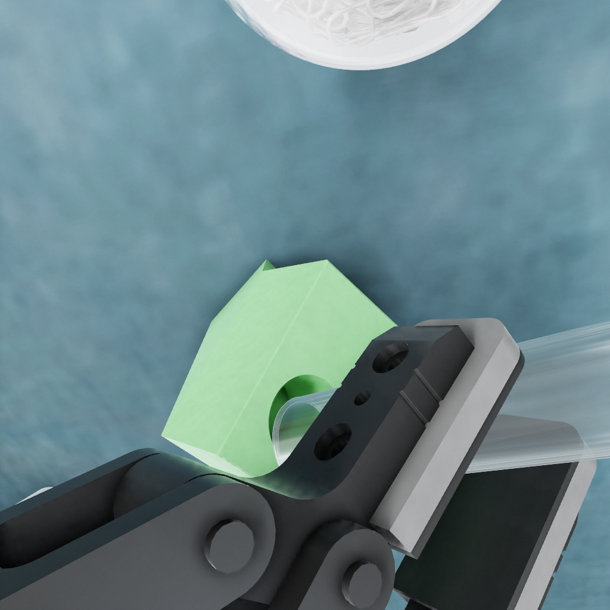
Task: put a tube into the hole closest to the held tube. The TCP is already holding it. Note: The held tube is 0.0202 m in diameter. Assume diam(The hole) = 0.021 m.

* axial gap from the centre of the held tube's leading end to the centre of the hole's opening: 8 mm
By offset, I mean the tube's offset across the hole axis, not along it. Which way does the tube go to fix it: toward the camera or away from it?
Away from the camera, 5 mm.
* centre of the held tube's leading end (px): (304,442)
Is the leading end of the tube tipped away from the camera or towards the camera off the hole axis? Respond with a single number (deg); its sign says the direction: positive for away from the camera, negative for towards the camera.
-9
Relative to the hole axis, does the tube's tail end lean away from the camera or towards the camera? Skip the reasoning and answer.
away
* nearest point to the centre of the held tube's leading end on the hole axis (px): (327,423)
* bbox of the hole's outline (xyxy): [268, 374, 341, 464]
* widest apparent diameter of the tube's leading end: 95 px
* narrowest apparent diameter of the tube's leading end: 63 px
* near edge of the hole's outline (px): (269,410)
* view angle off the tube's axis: 47°
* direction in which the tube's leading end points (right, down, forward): [-0.72, 0.27, 0.63]
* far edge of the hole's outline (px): (340,426)
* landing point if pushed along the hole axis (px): (284,438)
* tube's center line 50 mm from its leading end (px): (521,404)
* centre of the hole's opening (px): (306,419)
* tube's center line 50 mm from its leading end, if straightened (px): (494,488)
